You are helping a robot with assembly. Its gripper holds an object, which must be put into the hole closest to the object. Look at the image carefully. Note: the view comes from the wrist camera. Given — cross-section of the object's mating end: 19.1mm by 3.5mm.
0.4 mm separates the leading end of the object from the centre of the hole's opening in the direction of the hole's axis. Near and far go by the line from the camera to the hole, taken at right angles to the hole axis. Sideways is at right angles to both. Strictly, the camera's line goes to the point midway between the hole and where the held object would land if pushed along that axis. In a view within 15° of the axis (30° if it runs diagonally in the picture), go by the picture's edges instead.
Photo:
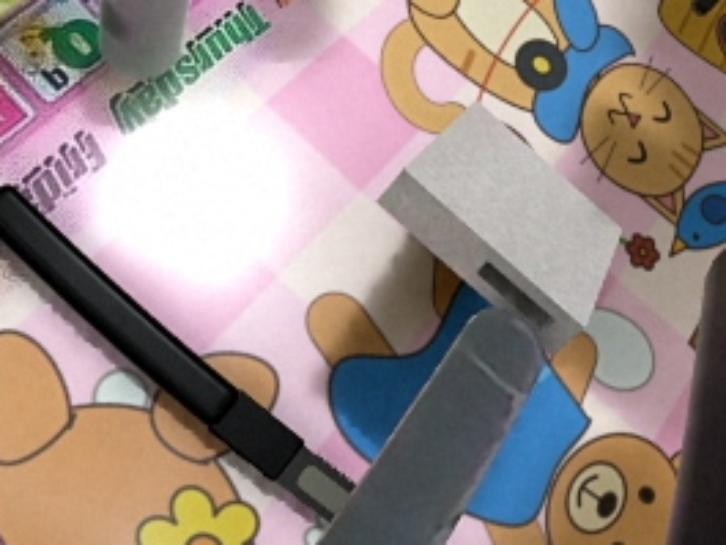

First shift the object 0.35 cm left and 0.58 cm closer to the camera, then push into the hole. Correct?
No. Tilt the object's tail end 2° right and 14° closer to the camera, pivoting on its leading end. Turn it 2° counterclockwise, as seen from its tail end. Then make that move, and push it straight in.
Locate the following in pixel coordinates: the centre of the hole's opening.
(516, 296)
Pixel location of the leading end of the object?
(519, 324)
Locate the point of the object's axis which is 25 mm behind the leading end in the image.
(471, 403)
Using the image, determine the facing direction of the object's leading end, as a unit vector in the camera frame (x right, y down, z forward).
[0.42, -0.47, 0.78]
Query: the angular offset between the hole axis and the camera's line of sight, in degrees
32
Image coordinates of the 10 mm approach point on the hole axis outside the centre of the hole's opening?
(503, 319)
